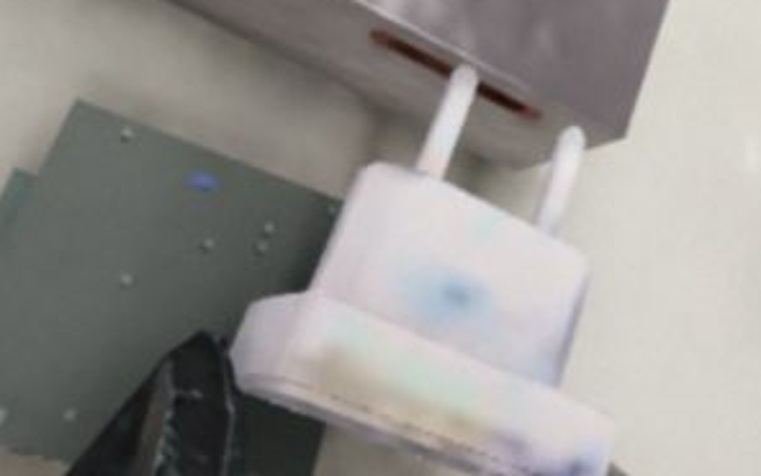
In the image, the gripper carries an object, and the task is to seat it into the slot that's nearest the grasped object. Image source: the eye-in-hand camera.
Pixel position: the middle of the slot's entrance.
(457, 76)
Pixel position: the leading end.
(523, 99)
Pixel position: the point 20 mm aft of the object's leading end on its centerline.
(478, 228)
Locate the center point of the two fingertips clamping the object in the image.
(387, 401)
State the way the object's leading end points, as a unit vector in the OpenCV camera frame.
[0.30, -0.86, 0.41]
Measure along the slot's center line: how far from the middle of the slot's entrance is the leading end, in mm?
2.0 mm
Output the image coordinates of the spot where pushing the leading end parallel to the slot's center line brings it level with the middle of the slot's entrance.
(528, 87)
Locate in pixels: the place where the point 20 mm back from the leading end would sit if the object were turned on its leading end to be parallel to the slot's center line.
(475, 229)
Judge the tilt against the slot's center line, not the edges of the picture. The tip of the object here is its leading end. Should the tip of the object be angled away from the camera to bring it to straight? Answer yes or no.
no
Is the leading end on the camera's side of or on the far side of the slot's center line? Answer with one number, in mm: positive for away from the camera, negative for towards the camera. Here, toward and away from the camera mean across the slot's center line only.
-6.4
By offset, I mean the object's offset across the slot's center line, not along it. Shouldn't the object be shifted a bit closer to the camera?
No
